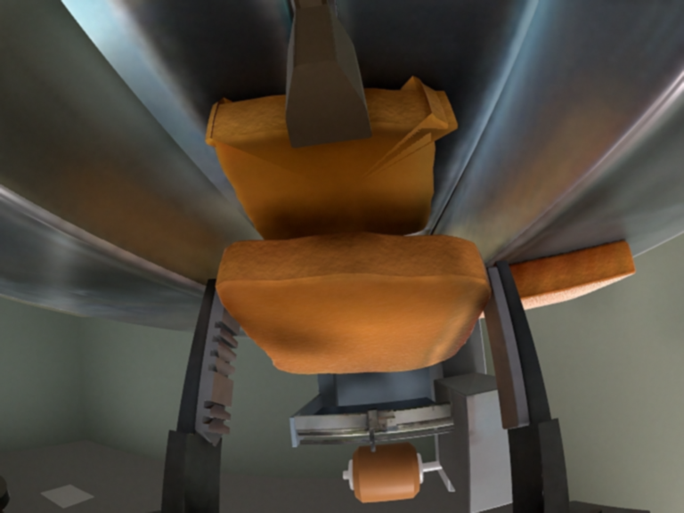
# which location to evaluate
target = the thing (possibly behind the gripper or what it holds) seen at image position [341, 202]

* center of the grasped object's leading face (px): x=360, y=309
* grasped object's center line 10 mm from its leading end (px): x=361, y=335
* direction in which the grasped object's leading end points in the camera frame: [-0.01, -0.83, 0.56]
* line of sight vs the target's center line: 63 deg
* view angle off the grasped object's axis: 66 deg

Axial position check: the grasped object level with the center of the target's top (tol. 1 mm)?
no
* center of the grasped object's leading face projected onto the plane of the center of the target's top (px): x=353, y=231
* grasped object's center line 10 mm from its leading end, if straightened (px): x=363, y=336

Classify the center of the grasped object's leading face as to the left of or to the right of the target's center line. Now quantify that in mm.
3.1 mm right

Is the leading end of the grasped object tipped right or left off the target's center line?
right

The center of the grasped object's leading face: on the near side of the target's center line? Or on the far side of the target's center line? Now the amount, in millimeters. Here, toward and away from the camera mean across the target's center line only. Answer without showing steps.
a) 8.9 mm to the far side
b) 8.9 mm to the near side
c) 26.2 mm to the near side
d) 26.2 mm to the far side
d

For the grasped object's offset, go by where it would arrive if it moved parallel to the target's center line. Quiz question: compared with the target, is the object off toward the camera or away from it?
Away from it

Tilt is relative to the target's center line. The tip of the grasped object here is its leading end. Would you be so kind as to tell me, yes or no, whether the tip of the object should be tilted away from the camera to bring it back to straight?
No

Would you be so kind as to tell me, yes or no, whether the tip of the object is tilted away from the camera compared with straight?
Yes
